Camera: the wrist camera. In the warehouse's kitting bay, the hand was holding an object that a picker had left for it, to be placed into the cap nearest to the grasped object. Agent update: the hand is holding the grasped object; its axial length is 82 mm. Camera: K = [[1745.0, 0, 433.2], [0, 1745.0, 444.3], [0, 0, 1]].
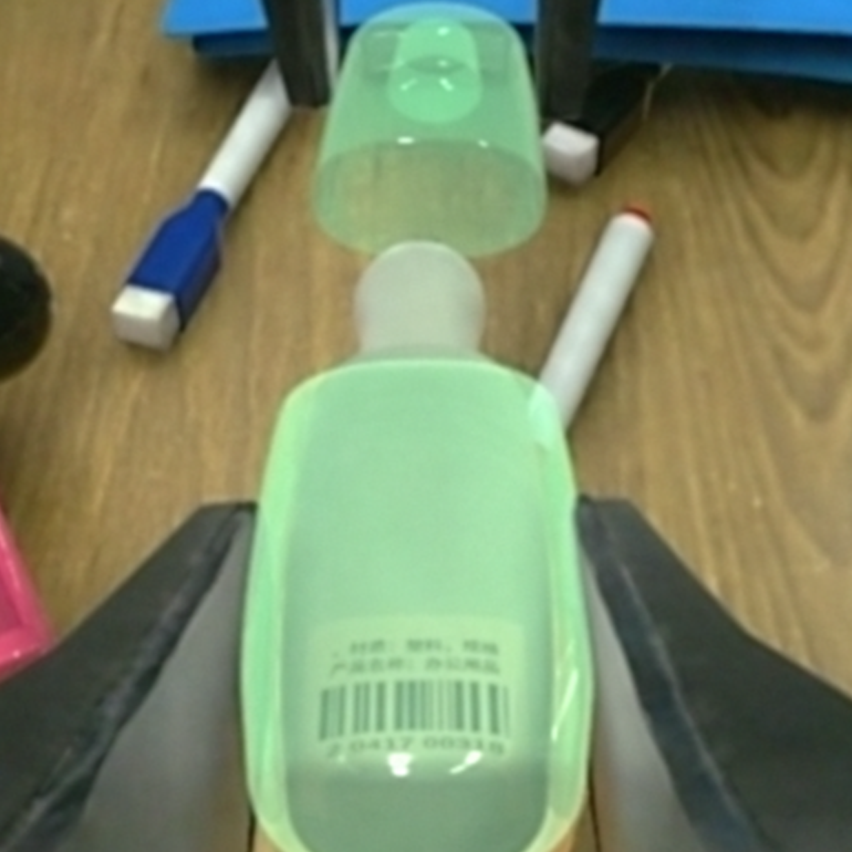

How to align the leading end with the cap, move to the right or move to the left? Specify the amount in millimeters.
0.6 mm right
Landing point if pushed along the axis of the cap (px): (422, 217)
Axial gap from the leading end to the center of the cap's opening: 4.8 mm
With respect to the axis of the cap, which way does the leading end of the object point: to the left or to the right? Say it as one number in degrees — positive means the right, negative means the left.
-2
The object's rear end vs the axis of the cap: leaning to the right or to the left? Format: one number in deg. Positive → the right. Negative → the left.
2
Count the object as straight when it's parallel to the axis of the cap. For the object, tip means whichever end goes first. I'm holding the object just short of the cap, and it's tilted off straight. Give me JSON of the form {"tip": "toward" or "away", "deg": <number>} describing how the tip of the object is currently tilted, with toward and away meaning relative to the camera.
{"tip": "away", "deg": 3}
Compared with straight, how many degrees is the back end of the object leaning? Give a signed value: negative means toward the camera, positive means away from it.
-3°
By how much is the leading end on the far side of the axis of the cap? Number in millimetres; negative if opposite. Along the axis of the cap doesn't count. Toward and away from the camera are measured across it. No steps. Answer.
2.1
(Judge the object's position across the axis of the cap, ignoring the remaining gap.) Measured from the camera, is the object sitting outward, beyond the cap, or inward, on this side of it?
Outward
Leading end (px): (420, 242)
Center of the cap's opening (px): (428, 201)
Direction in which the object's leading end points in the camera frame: [0.00, -0.59, 0.81]
